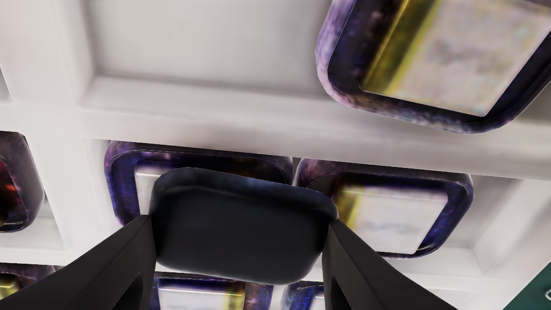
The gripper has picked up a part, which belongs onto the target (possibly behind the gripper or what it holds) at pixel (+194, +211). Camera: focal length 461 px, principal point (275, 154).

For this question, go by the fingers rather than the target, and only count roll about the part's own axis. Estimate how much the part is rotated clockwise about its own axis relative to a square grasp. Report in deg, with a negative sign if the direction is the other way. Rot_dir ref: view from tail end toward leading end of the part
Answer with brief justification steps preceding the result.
Across its leading end, its midline runs from (148, 214) to (324, 244)
Square in the fingers, that would run from (148, 227) to (328, 233)
So it's rolled about 12° clockwise
Final answer: +12
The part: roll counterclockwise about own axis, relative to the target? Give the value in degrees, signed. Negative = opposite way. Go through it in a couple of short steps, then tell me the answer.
Across its leading end, its midline runs from (148, 214) to (324, 244)
Matched to the target, that would run from (147, 223) to (327, 236)
So it's rolled about 8° clockwise
Final answer: -8
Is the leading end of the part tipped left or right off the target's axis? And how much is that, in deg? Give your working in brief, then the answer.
Leading end at (239, 230)
10 mm back along its center line: (236, 262)
If it were straight, that would be at (236, 264)
The difference has a component of 0.5 px left
At about 4.14 px/mm, that's 0.5 / 4.14 = 0.1 mm
Its tail end leans asin(0.1 / 10) = 1° that way, so its leading end points right
Final answer: 1 deg right
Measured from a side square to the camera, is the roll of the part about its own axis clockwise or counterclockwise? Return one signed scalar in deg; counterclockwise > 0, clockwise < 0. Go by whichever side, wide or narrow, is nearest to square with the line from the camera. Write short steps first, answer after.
Across its leading end, its midline runs from (148, 214) to (324, 244)
Square to the camera, that would run from (148, 224) to (327, 235)
So it's rolled about 9° clockwise
Final answer: -9
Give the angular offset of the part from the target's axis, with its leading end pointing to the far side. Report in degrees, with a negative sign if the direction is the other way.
+4
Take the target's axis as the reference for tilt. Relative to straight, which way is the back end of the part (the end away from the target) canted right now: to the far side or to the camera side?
Camera side
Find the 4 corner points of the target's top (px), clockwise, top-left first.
(132, 173), (254, 182), (246, 243), (141, 237)
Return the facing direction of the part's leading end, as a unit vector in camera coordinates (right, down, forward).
[0.00, -0.66, 0.75]
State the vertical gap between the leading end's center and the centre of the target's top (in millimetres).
4.7
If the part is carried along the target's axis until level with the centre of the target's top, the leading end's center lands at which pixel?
(240, 215)
